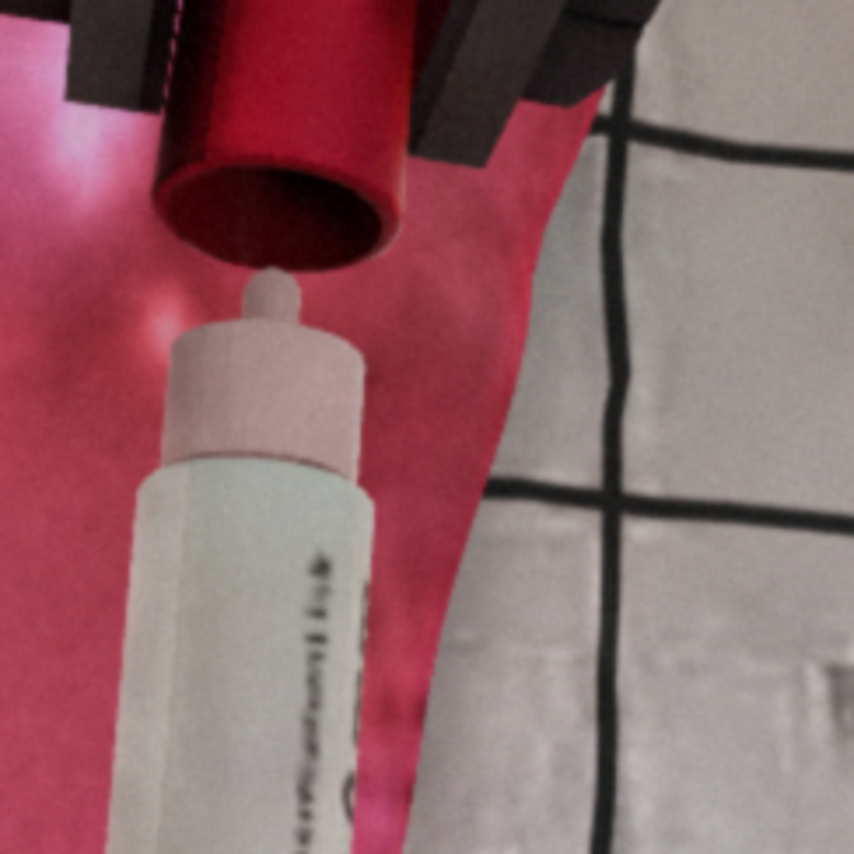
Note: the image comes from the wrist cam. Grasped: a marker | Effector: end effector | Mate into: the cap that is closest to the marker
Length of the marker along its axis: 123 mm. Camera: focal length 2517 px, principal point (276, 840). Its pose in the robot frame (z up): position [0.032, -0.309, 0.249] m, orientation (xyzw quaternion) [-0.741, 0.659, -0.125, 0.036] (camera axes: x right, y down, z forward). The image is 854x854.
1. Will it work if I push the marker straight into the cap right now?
Not yet. Swing the marker's rear end 2 degrees toward the camera, pivoting on its leading end. Then push it straight in.
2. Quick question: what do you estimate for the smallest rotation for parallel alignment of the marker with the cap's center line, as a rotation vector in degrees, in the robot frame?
[0, 2, -2]
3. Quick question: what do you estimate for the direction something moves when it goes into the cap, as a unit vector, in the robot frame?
[1.00, 0.00, 0.00]
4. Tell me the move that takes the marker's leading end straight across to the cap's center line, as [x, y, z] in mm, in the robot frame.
[0.0, 0.3, -0.1]
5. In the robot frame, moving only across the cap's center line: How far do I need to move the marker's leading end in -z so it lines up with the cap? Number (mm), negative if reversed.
0.1
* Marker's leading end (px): (274, 269)
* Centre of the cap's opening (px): (275, 219)
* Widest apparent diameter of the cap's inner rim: 214 px
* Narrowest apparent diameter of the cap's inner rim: 100 px
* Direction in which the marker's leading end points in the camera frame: [0.07, -0.98, 0.19]
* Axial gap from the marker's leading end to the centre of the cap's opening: 3.5 mm
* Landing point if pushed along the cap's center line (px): (279, 219)
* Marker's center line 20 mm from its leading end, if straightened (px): (242, 561)
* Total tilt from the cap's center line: 3 degrees
